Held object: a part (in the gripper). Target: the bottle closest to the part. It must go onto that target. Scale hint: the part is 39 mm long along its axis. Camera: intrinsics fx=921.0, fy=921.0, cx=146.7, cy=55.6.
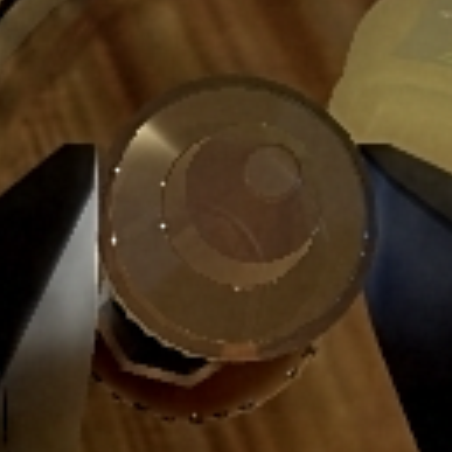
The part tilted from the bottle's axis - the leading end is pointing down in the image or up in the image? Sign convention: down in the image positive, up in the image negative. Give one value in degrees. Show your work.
Leading end at [221, 228]
30 mm back along its center line: [256, 189]
If it were straight, that would be at [212, 236]
The difference has a component of 47.6 px up in the image
At about 11.32 px/mm, that's 47.6 / 11.32 = 4.2 mm
Its tail end leans asin(4.2 / 30) = 8° that way, so its leading end points down in the image
Answer: 8
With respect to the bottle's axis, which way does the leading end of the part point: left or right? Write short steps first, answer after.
Leading end at [221, 228]
30 mm back along its center line: [256, 189]
If it were straight, that would be at [212, 236]
The difference has a component of 44.8 px right
At about 11.21 px/mm, that's 44.8 / 11.21 = 4.0 mm
Its tail end leans asin(4.0 / 30) = 8° that way, so its leading end points left
Answer: left
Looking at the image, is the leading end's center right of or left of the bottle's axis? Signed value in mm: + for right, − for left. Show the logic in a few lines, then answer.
Leading end at [221, 228], bottle at [174, 295]
Gap along the axis ≈ 18.9 mm
Pushed straight on, it lands at [224, 225]
Its miss has a component of 51.0 px right
Scale that way ≈ 7.1 px/mm
Offset = 51.0 / 7.1 = 7.2 mm
Answer: 7.2
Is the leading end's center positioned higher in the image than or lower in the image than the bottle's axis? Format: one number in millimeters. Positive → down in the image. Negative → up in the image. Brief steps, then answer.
Leading end at [221, 228], bottle at [174, 295]
Gap along the axis ≈ 18.9 mm
Pushed straight on, it lands at [224, 225]
Its miss has a component of 70.0 px up in the image
Scale that way ≈ 7.26 px/mm
Offset = 70.0 / 7.26 = 9.6 mm
Answer: -9.6
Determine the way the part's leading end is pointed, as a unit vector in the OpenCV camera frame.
[-0.03, 0.30, 0.95]
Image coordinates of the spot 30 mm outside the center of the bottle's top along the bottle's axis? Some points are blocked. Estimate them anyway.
[153, 321]
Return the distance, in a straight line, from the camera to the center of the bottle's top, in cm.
13.4 cm
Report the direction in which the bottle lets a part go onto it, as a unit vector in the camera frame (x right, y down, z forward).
[0.10, 0.16, 0.98]
